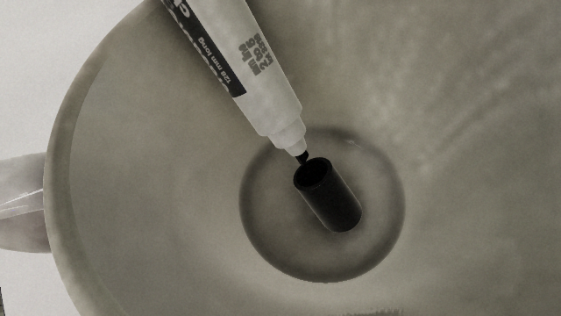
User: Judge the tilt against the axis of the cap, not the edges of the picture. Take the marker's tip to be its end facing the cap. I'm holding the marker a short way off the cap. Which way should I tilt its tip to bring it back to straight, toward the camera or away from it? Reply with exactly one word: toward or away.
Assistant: away
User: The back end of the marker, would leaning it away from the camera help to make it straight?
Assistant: No
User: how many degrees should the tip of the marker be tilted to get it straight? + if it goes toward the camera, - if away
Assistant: -2.7°
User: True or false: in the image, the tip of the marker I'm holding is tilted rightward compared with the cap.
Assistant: False
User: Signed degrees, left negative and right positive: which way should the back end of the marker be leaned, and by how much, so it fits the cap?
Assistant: -2.1°
